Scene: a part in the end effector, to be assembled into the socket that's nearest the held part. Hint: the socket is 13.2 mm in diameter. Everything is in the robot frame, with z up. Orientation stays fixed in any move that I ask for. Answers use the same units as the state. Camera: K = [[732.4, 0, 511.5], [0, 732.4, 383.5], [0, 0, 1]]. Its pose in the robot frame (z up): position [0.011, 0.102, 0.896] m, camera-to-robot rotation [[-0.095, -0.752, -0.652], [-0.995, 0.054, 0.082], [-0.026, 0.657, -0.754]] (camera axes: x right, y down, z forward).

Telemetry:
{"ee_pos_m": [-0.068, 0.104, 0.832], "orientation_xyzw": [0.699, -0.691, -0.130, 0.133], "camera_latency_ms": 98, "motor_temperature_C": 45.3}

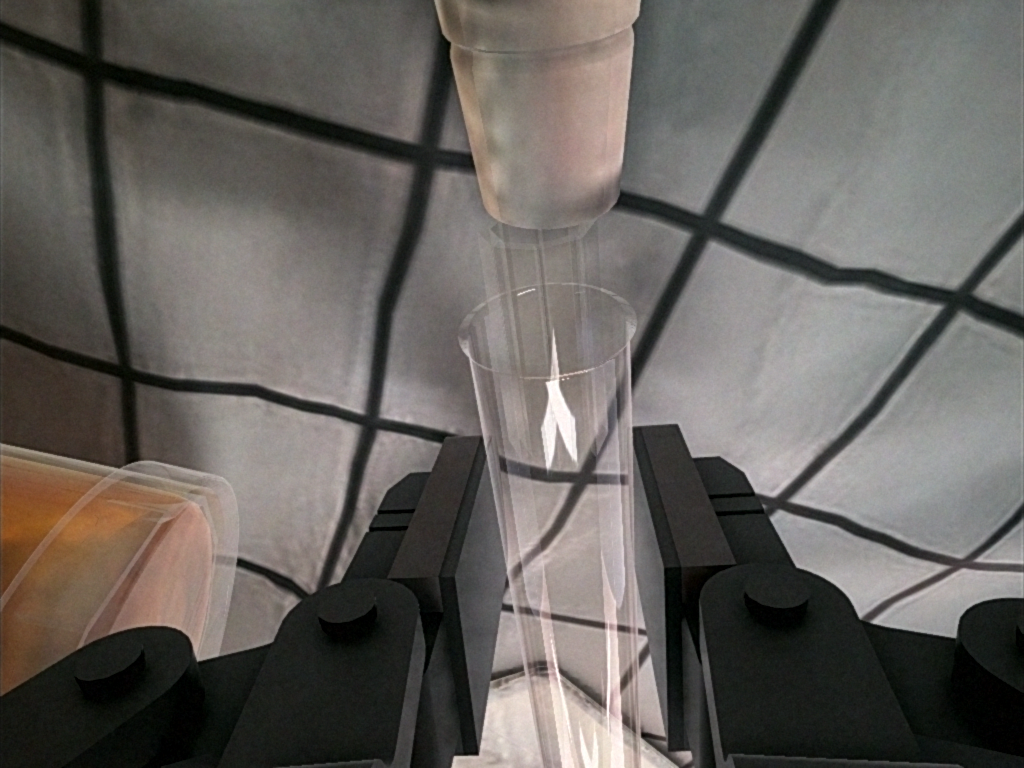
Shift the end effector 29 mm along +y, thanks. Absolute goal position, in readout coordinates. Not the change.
[-0.068, 0.133, 0.832]
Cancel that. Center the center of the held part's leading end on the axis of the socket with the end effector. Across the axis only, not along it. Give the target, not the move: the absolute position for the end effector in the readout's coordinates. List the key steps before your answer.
Now at [-0.068, 0.104, 0.832]
Move by [0.000, -0.002, -0.003]
x: -0.068 + 0.000 = -0.068
y: 0.104 - 0.002 = 0.102
z: 0.832 - 0.003 = 0.829
Answer: [-0.068, 0.102, 0.829]
